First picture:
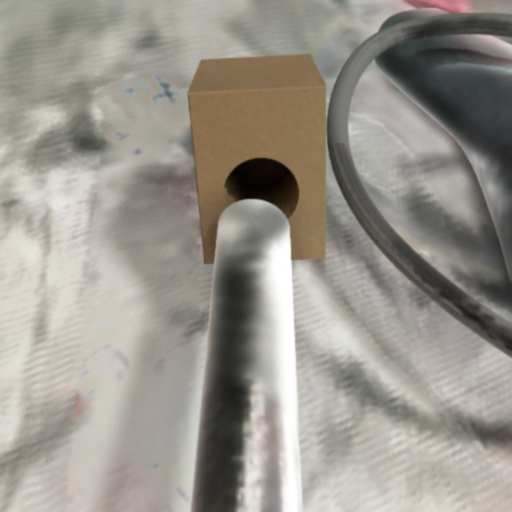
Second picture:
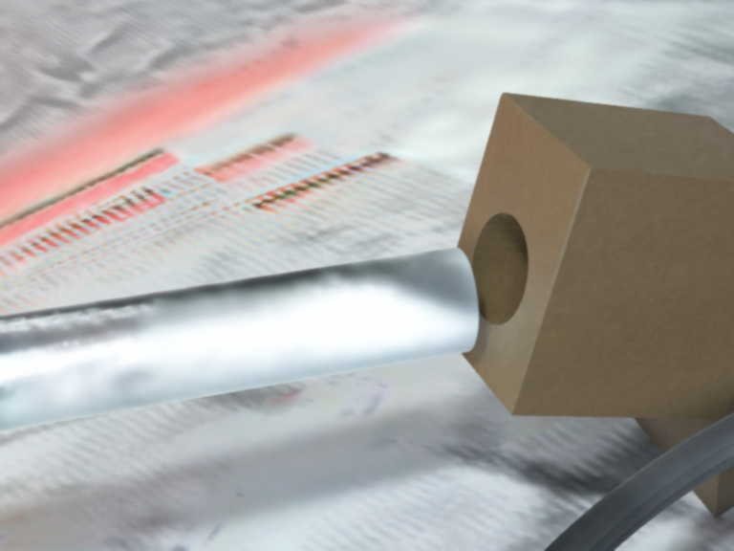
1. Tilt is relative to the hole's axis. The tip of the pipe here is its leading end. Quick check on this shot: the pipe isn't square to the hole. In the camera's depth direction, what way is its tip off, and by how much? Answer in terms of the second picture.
Toward the camera, 8°

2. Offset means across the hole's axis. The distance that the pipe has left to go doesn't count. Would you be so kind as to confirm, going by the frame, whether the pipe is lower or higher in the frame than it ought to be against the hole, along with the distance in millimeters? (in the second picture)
Lower, 6.5 mm

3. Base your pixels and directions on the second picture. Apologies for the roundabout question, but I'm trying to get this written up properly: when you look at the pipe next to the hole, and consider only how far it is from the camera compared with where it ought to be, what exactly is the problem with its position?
It's too far from the camera

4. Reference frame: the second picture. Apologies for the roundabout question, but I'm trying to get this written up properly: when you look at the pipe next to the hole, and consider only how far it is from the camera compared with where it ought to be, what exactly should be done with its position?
Move it closer to the camera

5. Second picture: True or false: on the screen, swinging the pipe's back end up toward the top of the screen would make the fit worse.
False
